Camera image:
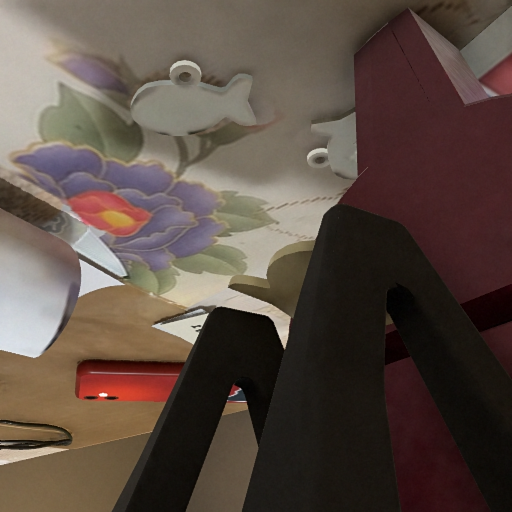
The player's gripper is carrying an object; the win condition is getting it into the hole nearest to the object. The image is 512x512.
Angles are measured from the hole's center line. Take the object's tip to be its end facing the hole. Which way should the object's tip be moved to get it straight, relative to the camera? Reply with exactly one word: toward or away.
away

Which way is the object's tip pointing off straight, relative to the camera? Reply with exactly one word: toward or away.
toward

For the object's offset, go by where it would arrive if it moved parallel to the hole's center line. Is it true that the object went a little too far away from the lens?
Yes

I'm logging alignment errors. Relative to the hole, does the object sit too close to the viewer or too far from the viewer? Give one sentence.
It sits too far from the viewer.

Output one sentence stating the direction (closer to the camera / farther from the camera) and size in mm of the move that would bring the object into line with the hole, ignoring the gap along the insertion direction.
Move it 6 mm closer to the camera.

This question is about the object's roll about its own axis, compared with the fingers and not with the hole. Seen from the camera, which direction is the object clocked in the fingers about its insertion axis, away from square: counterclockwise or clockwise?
clockwise

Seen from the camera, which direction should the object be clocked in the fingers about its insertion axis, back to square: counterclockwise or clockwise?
counterclockwise

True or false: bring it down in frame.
False

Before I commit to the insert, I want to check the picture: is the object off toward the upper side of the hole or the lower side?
It's off toward the lower side in the picture.

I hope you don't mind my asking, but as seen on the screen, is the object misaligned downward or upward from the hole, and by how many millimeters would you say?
Downward, 3 mm

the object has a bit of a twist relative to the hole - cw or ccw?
cw

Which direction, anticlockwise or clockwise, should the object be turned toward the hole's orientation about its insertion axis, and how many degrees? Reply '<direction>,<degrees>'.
anticlockwise,14

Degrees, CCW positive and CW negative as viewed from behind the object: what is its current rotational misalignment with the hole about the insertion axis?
-14°

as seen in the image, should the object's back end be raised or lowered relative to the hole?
it should be lowered.
